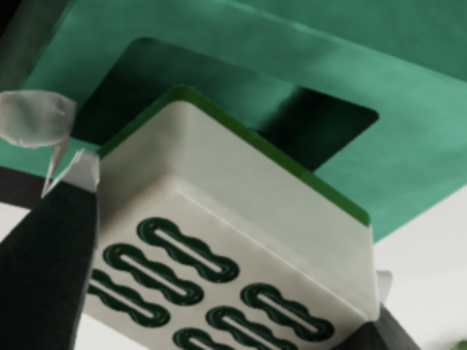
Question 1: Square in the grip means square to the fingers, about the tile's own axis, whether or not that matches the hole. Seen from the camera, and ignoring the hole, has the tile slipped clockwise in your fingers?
Yes
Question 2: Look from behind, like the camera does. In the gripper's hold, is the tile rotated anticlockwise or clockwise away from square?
It's rotated clockwise by 13 degrees.
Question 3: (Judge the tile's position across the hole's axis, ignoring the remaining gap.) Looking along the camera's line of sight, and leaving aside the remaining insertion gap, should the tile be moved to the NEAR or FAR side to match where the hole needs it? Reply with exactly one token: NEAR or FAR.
NEAR
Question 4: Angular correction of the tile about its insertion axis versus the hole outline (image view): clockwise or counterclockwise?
counterclockwise
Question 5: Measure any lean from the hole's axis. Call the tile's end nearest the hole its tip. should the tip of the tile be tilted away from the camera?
no
